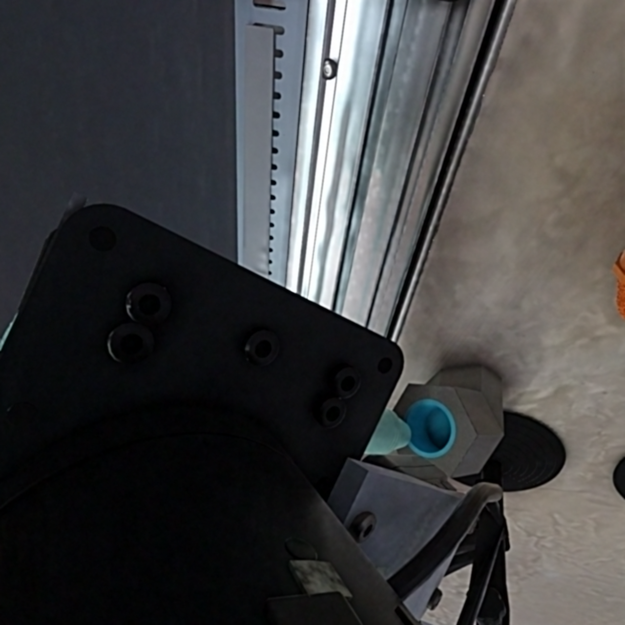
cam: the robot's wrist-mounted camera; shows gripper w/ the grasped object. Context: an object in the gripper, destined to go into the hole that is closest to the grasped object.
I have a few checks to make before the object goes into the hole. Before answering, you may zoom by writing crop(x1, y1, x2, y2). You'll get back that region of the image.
crop(310, 320, 480, 490)
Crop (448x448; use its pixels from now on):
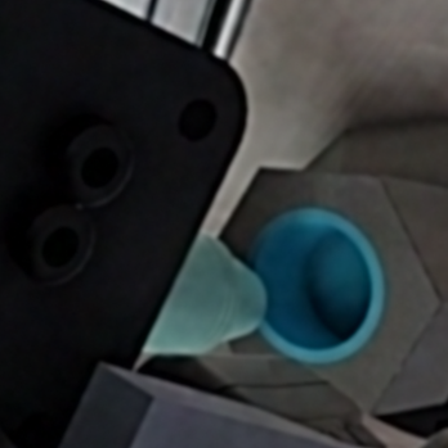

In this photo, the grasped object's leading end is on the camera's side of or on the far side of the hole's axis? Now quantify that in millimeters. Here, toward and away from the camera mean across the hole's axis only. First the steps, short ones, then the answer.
Leading end at (238, 301), hole at (310, 284)
Gap along the axis ≈ 1.1 mm
Pushed straight in, it lands at (240, 301)
Its miss has a component of 71.2 px away from the camera
Scale that way ≈ 3.59 px/mm
Offset = 71.2 / 3.59 = 19.8 mm
Final answer: 19.8 mm to the far side

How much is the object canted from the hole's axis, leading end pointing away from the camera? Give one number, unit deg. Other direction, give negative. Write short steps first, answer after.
If it were straight, the object would be seen about 29° from end-on
It's seen about 27° from end-on
Its back end leans 29 - 27 = 2° towards the camera, so its leading end points away from the camera
Final answer: 2

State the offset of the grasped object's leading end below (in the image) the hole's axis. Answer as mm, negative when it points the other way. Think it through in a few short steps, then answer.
Leading end at (238, 301), hole at (310, 284)
Gap along the axis ≈ 1.1 mm
Pushed straight in, it lands at (240, 301)
Its miss has a component of 17.4 px down in the image
Scale that way ≈ 4.07 px/mm
Offset = 17.4 / 4.07 = 4.3 mm
Final answer: 4.3
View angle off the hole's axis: 25 degrees
